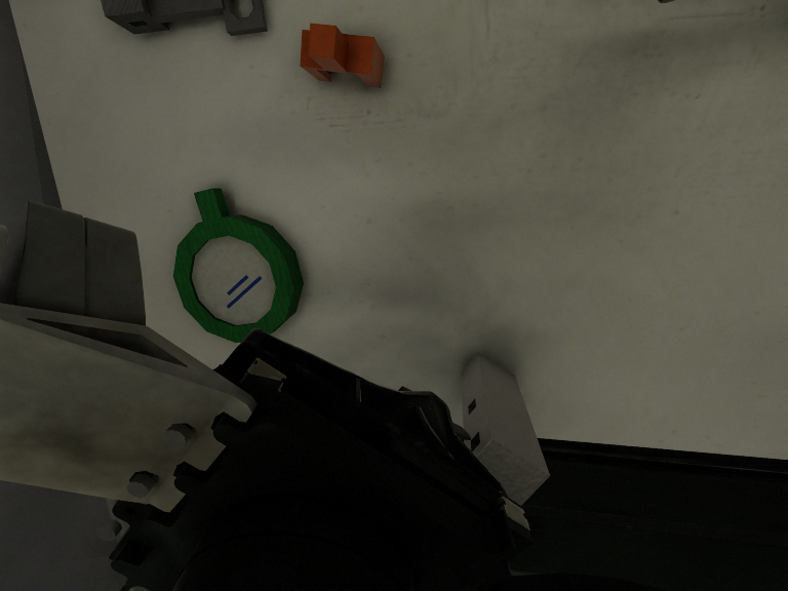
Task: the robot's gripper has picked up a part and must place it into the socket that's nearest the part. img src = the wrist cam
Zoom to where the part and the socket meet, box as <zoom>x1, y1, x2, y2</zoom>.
<zoom>430, 380, 540, 490</zoom>
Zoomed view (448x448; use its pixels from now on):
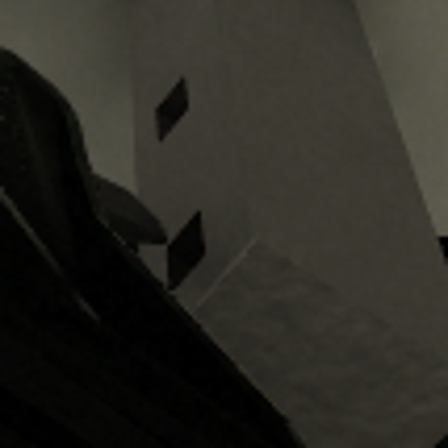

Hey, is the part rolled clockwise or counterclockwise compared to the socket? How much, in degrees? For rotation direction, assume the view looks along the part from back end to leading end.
Unclear from this view: probably between 23.0° clockwise and 19.0° counterclockwise. I'd look again from closer, or from another side.

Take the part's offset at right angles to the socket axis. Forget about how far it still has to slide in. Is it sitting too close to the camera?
Yes

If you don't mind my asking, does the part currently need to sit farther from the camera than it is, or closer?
farther

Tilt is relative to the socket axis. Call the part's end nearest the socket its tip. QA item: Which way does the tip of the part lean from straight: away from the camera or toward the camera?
The tip leans 22.4° away from the camera.

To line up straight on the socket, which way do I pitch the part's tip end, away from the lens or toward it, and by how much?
Toward the lens, 22.4°

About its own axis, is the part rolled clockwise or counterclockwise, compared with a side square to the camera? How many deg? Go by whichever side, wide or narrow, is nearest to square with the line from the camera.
Unclear from this view: somewhere between 45.0° clockwise and 3.0° clockwise. A closer look or another angle would help.

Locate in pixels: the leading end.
[162, 233]

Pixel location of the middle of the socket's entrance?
[185, 251]

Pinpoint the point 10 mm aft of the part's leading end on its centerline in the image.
[112, 209]

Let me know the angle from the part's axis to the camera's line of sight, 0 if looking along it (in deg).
46.9

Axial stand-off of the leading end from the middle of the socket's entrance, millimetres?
5 mm

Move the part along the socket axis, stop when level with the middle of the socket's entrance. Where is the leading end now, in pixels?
[192, 252]

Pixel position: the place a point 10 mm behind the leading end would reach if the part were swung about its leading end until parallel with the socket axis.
[103, 196]
